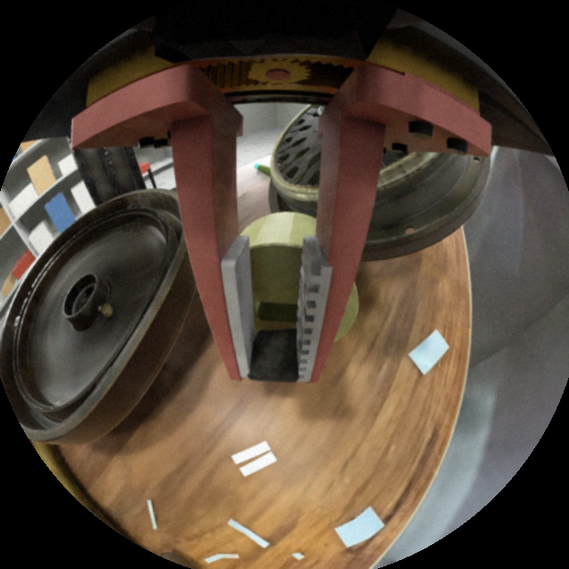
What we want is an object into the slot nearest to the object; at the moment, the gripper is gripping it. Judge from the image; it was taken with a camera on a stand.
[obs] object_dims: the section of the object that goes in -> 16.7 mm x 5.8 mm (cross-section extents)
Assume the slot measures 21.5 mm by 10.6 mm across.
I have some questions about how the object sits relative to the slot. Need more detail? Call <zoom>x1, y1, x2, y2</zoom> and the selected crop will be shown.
<zoom>200, 250, 350, 400</zoom>
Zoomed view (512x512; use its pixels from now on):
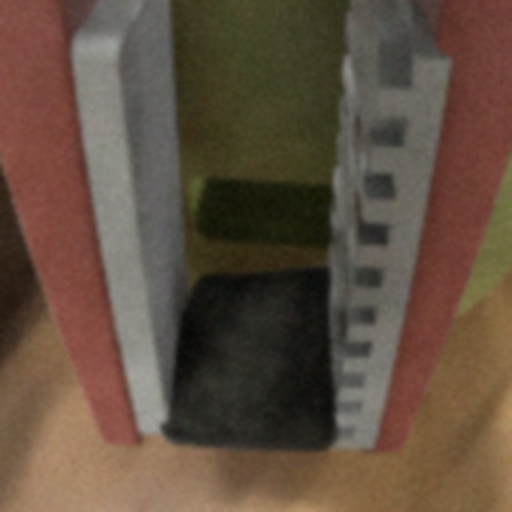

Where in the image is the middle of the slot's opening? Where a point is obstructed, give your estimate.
(279, 215)

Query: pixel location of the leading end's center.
(265, 277)

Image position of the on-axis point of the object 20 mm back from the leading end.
(242, 430)

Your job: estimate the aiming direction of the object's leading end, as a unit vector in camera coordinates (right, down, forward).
[0.08, -0.53, 0.84]

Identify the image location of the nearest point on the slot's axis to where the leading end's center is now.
(272, 269)

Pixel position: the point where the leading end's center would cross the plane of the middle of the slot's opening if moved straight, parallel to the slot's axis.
(274, 224)

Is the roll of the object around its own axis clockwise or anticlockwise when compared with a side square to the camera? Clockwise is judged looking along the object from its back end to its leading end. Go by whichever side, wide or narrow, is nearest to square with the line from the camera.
anticlockwise

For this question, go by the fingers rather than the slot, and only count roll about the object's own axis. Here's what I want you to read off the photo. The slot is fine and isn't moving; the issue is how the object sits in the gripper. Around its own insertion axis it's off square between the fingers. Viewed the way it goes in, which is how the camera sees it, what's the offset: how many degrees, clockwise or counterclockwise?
9 degrees counterclockwise

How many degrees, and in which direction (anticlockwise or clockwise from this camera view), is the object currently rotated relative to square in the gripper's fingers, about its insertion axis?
9°, anticlockwise

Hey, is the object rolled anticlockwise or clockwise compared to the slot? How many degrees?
anticlockwise, 8 degrees

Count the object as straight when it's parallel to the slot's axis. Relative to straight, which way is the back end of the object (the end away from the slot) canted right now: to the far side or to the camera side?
Camera side

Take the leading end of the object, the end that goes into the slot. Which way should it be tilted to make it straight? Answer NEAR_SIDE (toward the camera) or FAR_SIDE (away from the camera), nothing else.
NEAR_SIDE

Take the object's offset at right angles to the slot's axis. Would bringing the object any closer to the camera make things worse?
No

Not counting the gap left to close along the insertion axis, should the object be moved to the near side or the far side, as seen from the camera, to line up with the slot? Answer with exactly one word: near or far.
near
